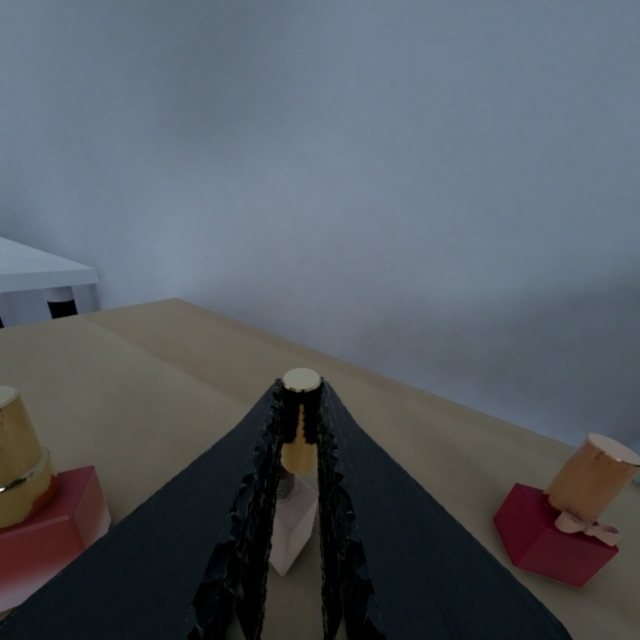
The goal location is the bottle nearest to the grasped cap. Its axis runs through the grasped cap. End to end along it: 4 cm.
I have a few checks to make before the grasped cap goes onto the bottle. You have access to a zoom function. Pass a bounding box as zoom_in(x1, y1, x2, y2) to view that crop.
zoom_in(240, 360, 390, 510)
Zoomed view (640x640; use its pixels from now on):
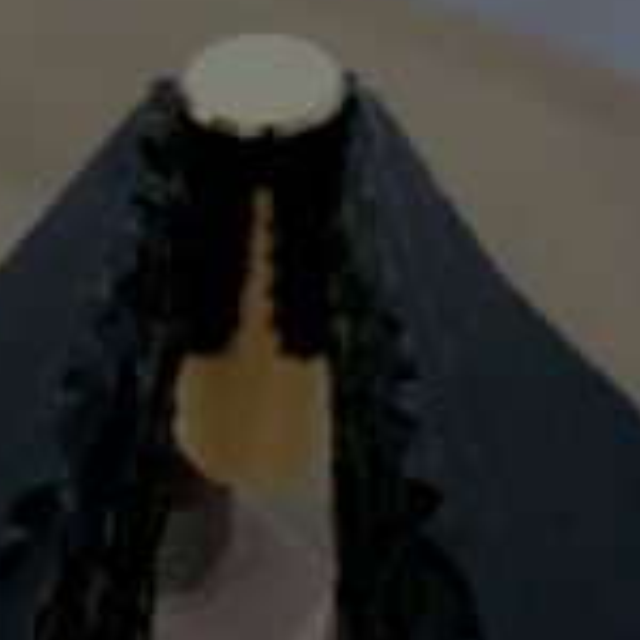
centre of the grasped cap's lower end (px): (256, 409)
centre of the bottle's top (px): (185, 479)
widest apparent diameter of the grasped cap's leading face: 162 px
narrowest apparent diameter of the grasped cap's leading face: 145 px
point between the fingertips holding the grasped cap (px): (262, 131)
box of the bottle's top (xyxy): [134, 432, 235, 530]
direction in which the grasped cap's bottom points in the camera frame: [-0.04, 0.93, 0.35]
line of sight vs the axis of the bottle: 35°
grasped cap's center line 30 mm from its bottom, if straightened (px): (291, 167)
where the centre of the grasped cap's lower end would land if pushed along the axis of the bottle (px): (246, 480)
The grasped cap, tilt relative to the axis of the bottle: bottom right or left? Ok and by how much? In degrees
right, 5°
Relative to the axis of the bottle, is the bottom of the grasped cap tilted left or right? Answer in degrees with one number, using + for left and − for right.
-5
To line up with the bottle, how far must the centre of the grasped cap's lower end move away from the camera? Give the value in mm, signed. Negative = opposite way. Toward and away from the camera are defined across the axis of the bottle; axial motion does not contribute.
-0.5
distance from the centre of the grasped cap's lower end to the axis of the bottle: 6.3 mm
